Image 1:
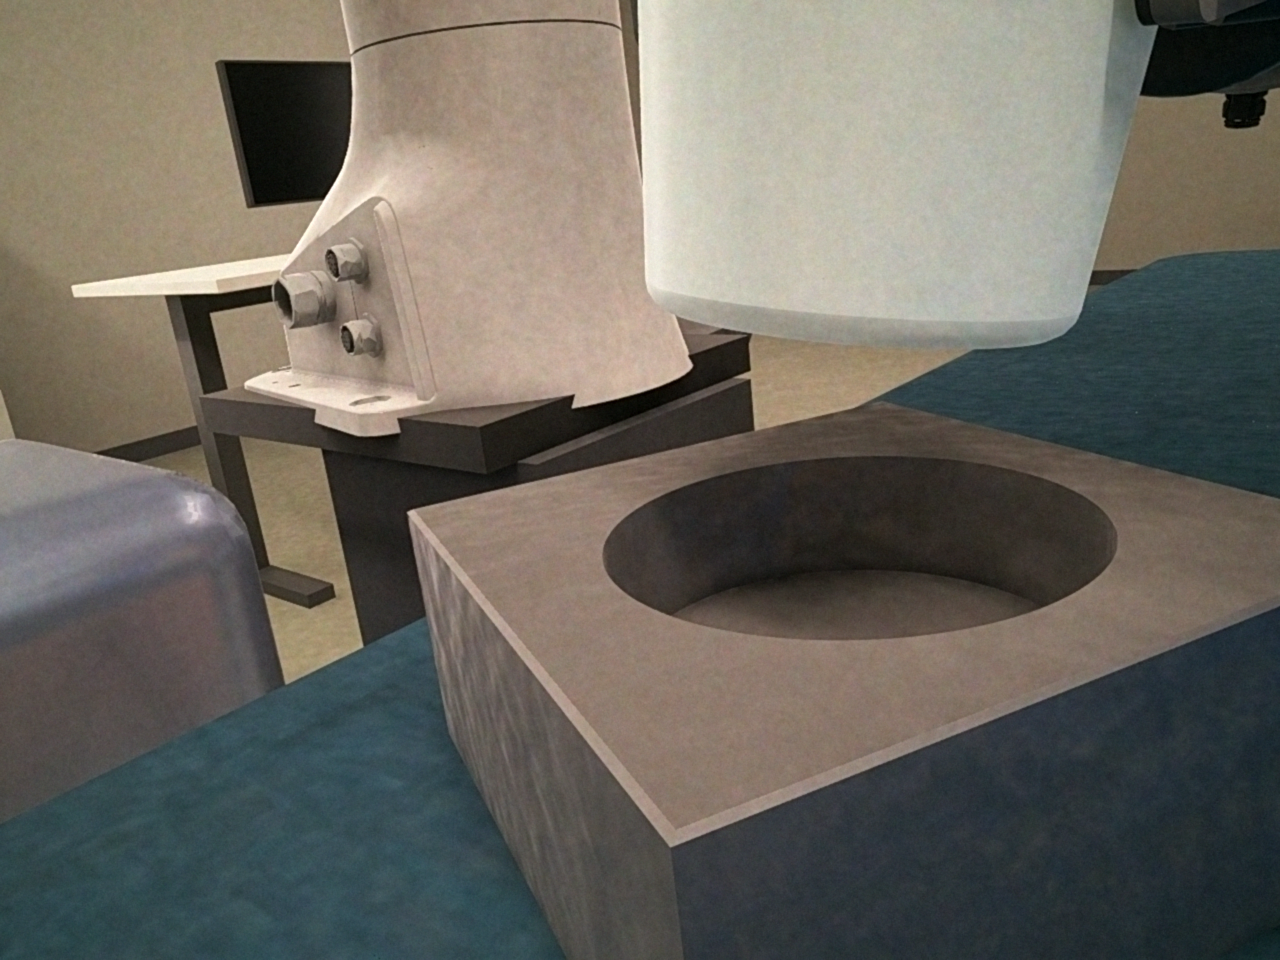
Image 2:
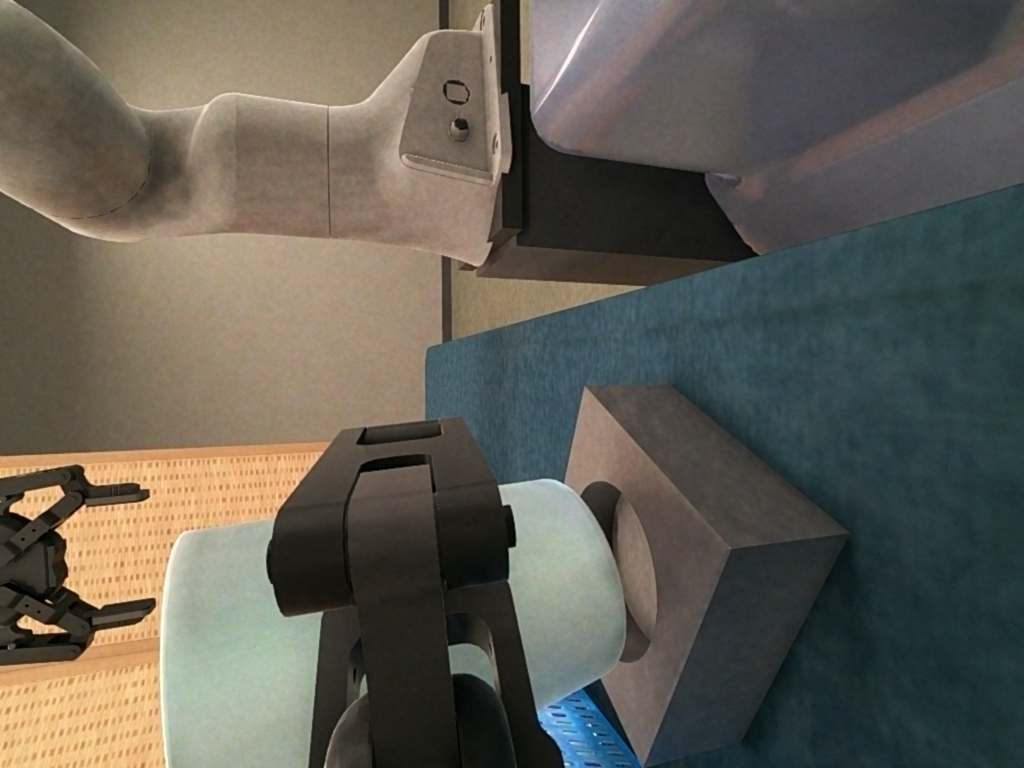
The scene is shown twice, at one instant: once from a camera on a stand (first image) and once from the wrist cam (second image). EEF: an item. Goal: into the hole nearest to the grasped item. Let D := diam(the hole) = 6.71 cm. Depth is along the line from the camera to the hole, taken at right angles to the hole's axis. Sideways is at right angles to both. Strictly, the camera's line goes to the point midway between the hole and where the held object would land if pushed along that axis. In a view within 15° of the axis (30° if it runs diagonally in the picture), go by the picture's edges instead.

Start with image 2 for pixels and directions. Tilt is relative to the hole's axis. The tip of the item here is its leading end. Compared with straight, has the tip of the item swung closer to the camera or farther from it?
farther
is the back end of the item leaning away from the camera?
no
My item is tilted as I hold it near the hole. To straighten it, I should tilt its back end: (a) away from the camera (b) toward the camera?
a
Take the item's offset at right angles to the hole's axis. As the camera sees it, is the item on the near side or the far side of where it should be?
the near side
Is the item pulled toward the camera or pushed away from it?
pulled
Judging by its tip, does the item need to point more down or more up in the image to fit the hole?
down
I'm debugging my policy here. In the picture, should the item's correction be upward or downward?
Downward
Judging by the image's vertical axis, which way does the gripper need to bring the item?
Down
